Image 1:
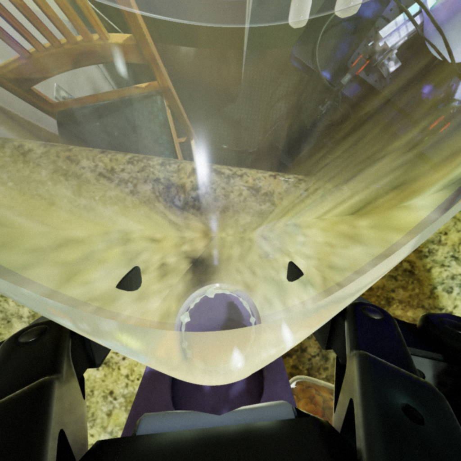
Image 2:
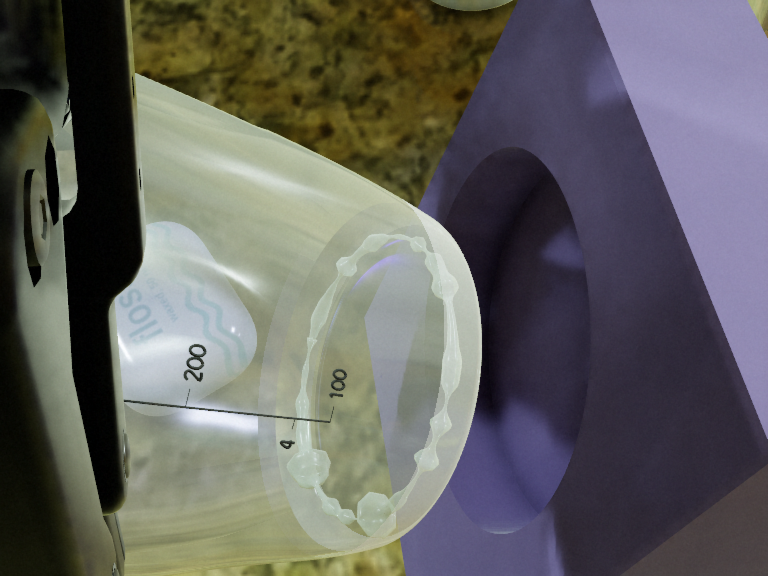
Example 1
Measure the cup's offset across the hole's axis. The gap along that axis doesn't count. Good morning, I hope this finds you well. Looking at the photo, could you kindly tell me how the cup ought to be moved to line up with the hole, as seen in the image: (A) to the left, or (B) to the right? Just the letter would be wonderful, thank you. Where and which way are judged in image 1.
A
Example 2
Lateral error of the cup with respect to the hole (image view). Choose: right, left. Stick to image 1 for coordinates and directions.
Right
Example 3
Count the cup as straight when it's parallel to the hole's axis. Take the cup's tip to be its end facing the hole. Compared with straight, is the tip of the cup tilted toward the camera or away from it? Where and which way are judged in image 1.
The tip is tilted 15.2° away from the camera.
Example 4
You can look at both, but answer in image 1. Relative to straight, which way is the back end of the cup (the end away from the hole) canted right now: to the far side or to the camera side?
Camera side
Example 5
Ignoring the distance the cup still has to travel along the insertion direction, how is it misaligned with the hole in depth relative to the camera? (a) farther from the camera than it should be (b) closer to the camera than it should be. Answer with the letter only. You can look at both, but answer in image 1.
a
